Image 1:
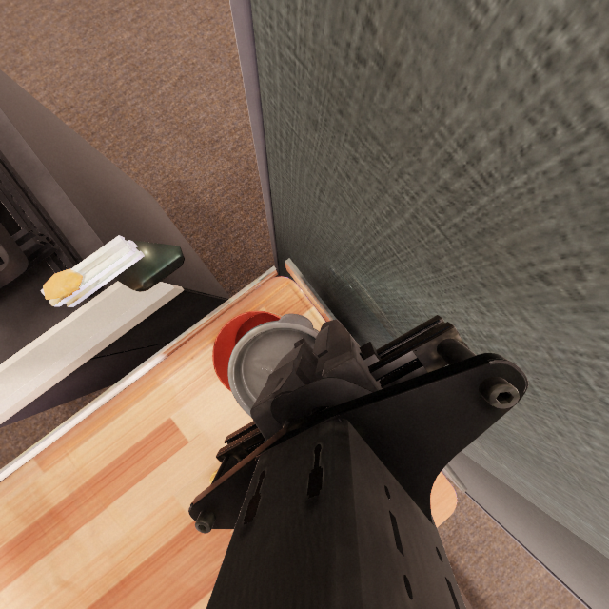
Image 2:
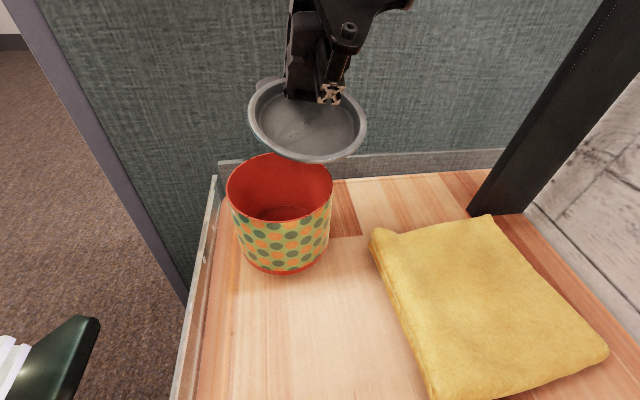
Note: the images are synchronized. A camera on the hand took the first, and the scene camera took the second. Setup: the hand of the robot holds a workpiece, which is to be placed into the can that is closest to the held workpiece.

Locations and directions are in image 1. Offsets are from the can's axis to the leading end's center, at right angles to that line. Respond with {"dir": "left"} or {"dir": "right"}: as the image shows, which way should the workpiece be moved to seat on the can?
{"dir": "left"}
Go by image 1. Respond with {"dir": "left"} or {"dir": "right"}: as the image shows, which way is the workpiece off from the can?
{"dir": "right"}
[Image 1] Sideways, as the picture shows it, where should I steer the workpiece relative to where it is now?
Further left
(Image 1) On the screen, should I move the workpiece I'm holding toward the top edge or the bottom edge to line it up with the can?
top
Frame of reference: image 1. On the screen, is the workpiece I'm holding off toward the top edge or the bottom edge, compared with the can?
bottom
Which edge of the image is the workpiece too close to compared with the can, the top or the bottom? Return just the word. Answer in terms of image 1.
bottom
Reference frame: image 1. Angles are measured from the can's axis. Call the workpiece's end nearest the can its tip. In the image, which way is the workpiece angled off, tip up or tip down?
Tip up
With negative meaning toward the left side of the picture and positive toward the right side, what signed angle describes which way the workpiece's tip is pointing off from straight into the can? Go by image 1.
+8°
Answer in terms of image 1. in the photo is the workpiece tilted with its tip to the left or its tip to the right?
right
